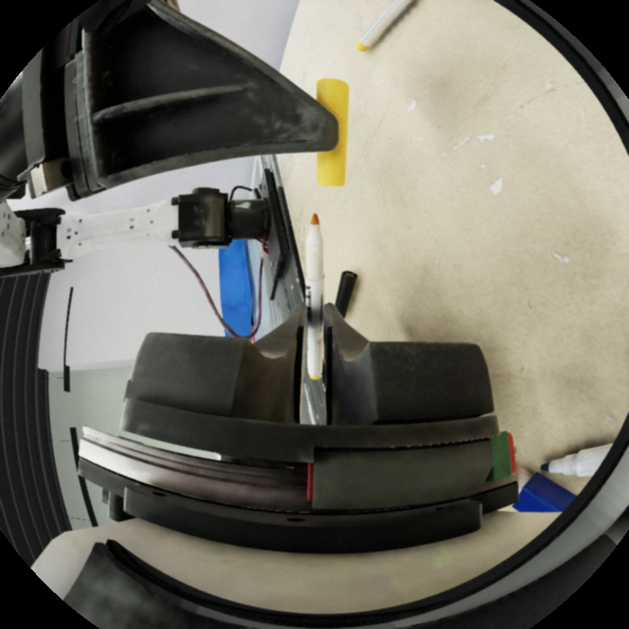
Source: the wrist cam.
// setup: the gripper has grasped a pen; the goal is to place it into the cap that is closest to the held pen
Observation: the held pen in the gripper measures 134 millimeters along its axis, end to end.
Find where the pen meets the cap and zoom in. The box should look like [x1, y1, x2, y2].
[240, 150, 380, 290]
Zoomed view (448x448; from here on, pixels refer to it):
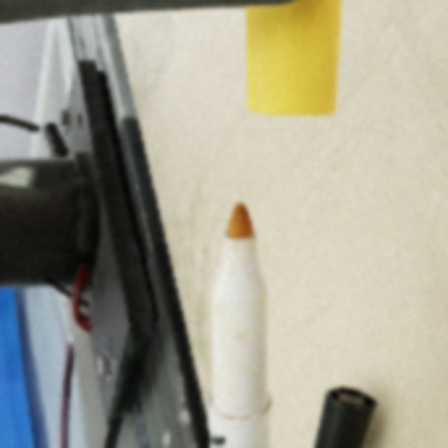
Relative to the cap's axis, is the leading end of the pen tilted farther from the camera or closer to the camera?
Closer
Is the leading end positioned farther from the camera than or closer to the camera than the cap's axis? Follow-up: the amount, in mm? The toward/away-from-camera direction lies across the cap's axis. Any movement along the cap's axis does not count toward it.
Unclear from this view: somewhere between 3.0 mm closer and 8.0 mm farther. I'd look again from closer, or from another side.
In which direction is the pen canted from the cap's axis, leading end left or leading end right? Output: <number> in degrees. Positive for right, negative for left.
0
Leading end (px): (240, 203)
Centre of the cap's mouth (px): (291, 110)
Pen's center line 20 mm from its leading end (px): (240, 326)
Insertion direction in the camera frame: [0.00, -0.81, -0.58]
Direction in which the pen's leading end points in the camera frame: [0.00, -0.67, -0.74]
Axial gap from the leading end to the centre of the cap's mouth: 13.3 mm
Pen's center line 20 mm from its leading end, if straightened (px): (240, 340)
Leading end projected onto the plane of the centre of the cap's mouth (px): (240, 104)
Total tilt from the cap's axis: 12 degrees
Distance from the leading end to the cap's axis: 8.2 mm
